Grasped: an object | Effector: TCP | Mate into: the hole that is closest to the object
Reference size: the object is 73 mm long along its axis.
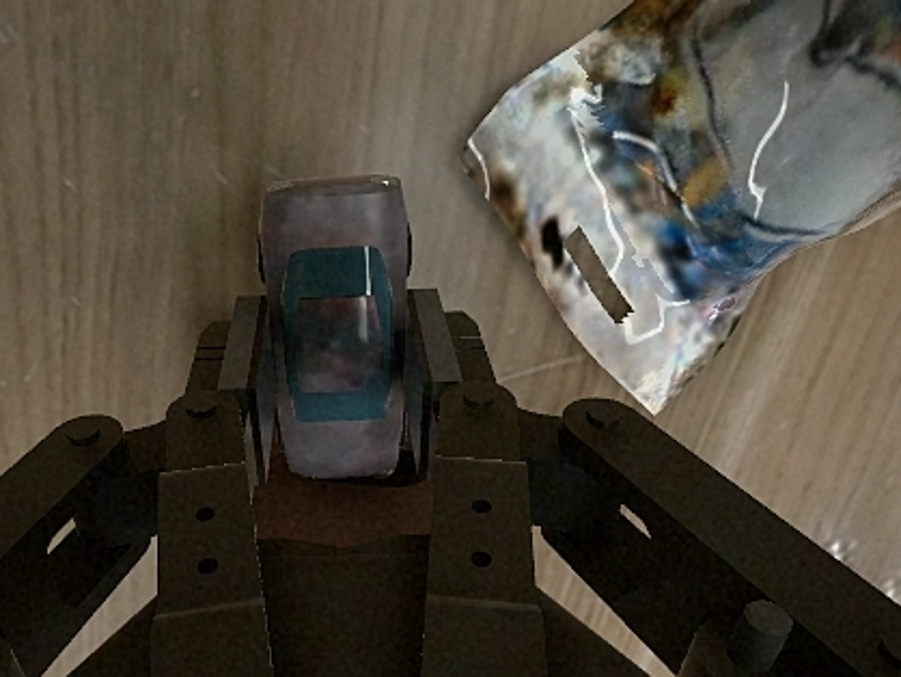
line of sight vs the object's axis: 49 deg
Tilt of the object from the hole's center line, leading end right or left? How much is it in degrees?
right, 9 deg
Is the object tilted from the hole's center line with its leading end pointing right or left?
right
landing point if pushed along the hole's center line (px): (342, 480)
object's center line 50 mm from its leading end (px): (336, 288)
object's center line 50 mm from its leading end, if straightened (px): (375, 292)
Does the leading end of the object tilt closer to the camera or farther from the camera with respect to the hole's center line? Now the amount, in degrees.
0 deg
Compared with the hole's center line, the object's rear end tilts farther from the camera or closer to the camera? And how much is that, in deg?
0 deg
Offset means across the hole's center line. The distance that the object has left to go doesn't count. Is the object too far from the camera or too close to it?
Too close to the camera, by 6.7 mm.
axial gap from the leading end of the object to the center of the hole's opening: 1.7 mm
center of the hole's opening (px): (362, 465)
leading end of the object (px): (343, 475)
